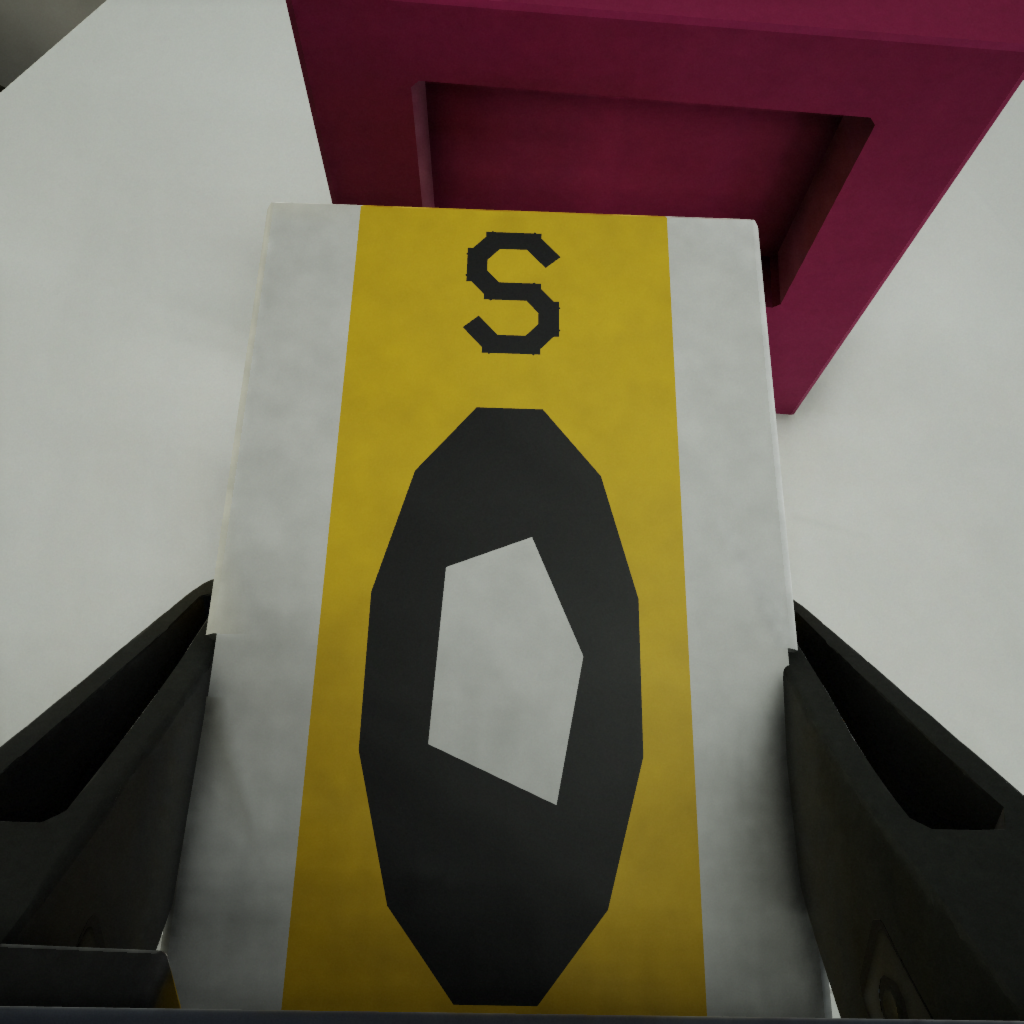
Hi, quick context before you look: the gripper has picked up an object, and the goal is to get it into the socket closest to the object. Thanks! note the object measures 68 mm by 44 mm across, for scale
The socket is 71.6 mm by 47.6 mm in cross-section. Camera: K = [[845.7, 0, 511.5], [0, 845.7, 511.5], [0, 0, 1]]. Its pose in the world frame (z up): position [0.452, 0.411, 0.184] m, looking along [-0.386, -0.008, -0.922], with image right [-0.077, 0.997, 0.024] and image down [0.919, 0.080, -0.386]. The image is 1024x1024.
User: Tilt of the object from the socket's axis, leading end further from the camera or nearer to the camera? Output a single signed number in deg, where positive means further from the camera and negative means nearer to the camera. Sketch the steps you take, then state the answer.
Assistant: Leading end at [510, 296]
50 mm back along its center line: [502, 597]
If it were straight, that would be at [482, 591]
The difference has a component of 5.7 px further from the camera
At about 2.14 px/mm, that's 5.7 / 2.14 = 2.7 mm
Its rear end leans asin(2.7 / 50) = 3° that way, so its leading end points nearer to the camera
So: -3
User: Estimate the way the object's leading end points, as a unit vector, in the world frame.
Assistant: [-1.00, -0.06, 0.05]
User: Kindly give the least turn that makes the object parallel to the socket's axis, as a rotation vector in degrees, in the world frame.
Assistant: [0, -3, -3]
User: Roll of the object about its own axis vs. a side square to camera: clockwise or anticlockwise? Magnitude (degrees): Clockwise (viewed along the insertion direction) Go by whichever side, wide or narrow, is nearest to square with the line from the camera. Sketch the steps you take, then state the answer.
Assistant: Across its leading end, its midline runs from [299, 289] to [718, 304]
Square to the camera, that would run from [300, 291] to [719, 302]
So it's rolled about 1° clockwise
So: Clockwise, 1°
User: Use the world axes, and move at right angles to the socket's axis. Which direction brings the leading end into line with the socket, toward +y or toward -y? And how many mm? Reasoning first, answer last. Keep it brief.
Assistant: Move to the right ≈ 17.8 mm, along [0.00, 1.00, 0.04]
Move further from the camera ≈ 5.6 mm, along [0.00, 0.04, -1.00]
y: 17.8 × 1.0 + 5.6 × 0.04 = 18.0 mm
So: +y, 18.0 mm
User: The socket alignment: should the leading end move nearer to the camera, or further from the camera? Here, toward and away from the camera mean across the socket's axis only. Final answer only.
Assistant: Further
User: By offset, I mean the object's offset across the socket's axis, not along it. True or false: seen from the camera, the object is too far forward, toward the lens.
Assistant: True
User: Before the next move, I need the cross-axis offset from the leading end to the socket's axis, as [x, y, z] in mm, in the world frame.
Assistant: [0.0, 18.1, -4.9]
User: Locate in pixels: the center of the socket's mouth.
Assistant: [621, 210]
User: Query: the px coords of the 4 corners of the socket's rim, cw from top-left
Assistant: [410, 80], [878, 118], [778, 308], [429, 279]
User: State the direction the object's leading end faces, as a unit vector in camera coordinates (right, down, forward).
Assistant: [0.02, -0.94, 0.34]
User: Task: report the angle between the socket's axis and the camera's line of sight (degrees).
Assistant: 47°
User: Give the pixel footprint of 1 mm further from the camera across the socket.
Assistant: 4.1
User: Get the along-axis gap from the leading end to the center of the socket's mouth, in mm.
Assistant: 24.1 mm
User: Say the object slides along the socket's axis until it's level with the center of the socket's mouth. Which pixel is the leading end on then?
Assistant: [521, 182]
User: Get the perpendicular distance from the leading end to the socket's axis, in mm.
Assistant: 18.7 mm
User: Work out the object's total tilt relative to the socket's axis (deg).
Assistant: 4°
